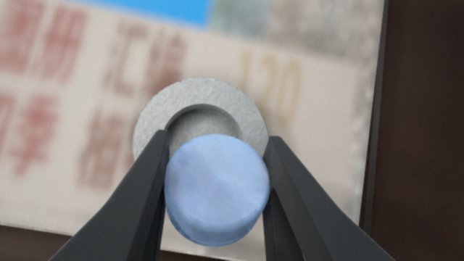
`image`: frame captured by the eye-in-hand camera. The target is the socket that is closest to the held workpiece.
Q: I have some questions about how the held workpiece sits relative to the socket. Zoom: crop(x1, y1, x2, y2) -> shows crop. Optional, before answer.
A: crop(70, 41, 290, 261)
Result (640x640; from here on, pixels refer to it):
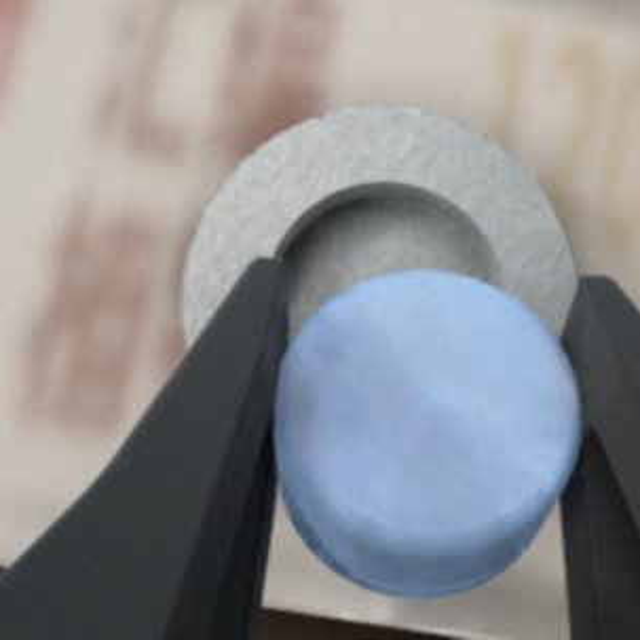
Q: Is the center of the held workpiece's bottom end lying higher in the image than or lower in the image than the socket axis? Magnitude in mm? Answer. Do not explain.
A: lower, 21.5 mm
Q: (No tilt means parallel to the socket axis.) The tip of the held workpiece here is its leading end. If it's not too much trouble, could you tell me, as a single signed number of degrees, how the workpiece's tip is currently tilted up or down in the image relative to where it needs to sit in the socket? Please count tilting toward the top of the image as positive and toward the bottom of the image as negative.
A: -25°
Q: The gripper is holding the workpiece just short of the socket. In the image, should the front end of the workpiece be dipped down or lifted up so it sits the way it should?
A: up
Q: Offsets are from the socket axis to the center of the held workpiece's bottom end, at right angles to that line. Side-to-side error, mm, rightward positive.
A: 2.3 mm
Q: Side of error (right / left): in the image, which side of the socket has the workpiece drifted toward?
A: Right
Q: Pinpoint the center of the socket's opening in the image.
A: (386, 298)
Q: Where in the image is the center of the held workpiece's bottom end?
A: (418, 457)
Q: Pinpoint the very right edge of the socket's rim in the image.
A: (504, 300)
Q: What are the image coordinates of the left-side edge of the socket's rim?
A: (264, 296)
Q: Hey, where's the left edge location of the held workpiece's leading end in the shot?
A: (277, 458)
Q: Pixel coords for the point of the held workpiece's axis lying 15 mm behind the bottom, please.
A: (431, 398)
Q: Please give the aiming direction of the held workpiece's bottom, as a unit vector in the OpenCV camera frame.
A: [-0.13, 0.56, 0.82]
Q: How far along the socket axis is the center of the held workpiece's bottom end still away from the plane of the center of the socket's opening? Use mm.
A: Can't tell exactly from nearly end-on: about 21 to 36 mm. A side view would help.
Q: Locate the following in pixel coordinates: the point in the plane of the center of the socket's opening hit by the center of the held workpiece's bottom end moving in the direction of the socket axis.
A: (400, 445)
